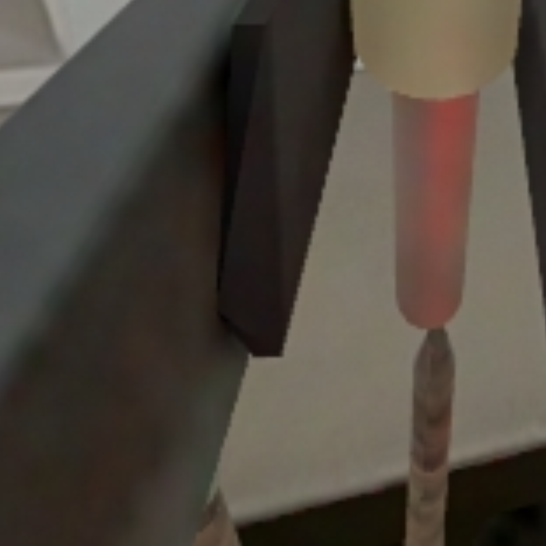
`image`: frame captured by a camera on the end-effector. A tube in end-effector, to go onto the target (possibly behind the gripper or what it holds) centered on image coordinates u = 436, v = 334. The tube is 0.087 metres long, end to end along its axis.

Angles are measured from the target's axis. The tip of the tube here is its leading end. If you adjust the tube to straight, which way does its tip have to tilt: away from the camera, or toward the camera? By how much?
Toward the camera, 2 degrees

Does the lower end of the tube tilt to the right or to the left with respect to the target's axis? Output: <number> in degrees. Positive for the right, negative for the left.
0

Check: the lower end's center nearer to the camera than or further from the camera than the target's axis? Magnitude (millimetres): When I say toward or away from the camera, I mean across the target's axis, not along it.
Nearer, 3.0 mm
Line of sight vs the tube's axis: 25°
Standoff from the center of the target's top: 22.3 mm
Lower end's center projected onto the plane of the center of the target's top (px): x=426, y=352
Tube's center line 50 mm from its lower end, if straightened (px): x=438, y=101
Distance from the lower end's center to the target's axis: 3.5 mm
